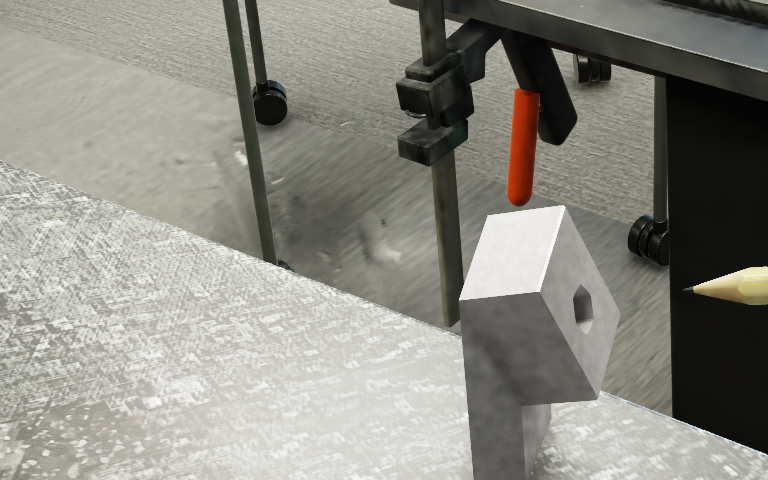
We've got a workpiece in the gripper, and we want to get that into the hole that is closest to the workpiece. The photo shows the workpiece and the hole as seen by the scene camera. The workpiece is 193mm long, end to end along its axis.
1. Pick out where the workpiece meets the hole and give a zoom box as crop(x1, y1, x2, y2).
crop(518, 160, 768, 410)
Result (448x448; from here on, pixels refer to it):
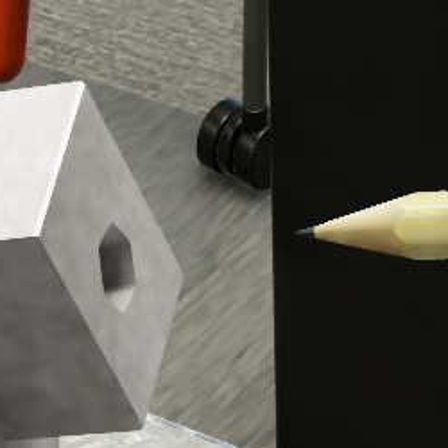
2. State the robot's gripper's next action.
Tilt the workpiece's tail end 3° toward the top of the picture and 3° away from the viewer, pivoting on its leading end. Move the workpiece 1.9 mm toward the bottom of the picture. Then slide it straight in.
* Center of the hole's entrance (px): [117, 267]
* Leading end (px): [294, 233]
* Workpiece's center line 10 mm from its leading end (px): [369, 229]
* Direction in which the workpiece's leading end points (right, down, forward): [-0.84, 0.07, 0.54]
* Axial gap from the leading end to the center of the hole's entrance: 24.4 mm
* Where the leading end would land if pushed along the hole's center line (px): [118, 252]
